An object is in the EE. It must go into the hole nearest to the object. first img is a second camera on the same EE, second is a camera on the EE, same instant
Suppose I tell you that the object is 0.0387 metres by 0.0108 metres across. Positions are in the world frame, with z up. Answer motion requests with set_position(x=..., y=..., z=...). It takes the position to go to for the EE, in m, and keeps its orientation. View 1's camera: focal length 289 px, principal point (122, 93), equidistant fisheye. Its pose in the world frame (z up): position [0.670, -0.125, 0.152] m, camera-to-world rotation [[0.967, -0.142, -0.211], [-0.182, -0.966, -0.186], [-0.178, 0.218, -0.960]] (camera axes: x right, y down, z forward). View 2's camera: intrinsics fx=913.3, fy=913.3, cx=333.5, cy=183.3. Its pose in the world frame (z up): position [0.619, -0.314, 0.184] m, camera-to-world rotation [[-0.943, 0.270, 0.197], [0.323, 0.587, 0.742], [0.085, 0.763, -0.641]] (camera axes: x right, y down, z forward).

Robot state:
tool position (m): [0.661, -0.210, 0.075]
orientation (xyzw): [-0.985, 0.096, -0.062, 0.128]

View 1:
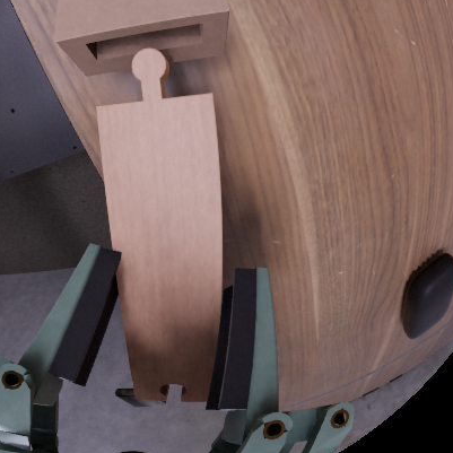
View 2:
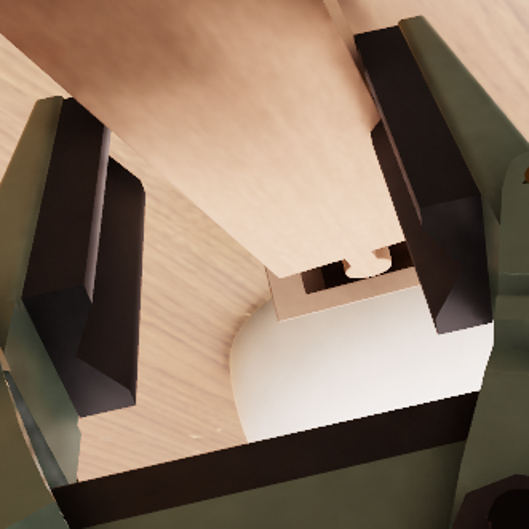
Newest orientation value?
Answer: [-0.985, 0.096, -0.062, 0.128]

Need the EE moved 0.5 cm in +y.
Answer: set_position(x=0.661, y=-0.205, z=0.075)

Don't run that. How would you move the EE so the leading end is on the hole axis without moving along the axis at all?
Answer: set_position(x=0.660, y=-0.211, z=0.074)
